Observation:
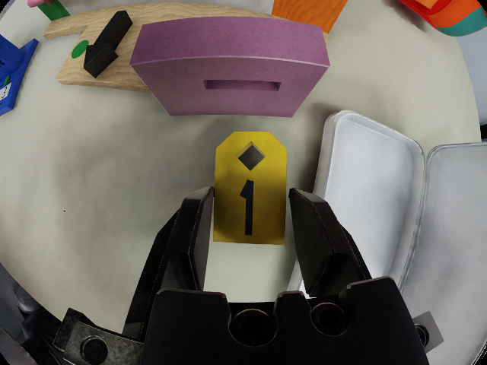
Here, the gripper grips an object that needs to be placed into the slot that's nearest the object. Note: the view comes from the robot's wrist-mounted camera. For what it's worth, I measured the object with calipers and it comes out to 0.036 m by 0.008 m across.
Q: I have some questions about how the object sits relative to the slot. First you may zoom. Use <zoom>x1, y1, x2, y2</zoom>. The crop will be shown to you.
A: <zoom>20, 0, 300, 280</zoom>
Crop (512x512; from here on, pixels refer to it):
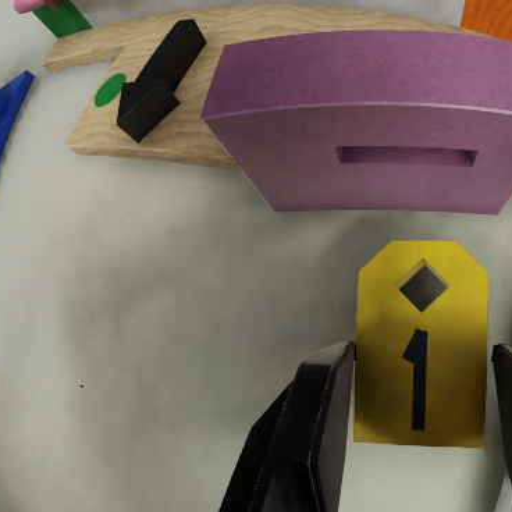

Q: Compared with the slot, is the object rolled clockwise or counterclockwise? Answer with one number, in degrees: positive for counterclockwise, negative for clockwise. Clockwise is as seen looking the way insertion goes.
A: 9

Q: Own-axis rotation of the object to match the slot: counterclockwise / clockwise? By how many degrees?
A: 9° clockwise

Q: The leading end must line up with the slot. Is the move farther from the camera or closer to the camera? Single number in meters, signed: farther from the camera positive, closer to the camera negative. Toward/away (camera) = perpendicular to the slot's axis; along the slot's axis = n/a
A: -0.0148

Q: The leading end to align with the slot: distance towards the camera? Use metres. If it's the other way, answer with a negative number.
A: 0.0148

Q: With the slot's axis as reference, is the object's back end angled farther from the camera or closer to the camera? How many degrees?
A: 1° closer

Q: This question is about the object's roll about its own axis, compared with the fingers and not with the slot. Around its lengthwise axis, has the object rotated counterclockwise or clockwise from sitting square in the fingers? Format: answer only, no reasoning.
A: counterclockwise

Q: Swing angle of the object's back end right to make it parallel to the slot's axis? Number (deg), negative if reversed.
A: 1
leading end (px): (424, 244)
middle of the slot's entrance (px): (406, 155)
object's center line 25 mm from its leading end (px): (422, 329)
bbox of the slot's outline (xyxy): [335, 146, 478, 167]
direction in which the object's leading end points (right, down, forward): [0.03, -1.00, 0.07]
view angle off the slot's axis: 59°
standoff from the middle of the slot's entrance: 0.0210 m
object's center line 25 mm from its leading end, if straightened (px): (423, 329)
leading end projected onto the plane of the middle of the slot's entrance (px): (424, 179)
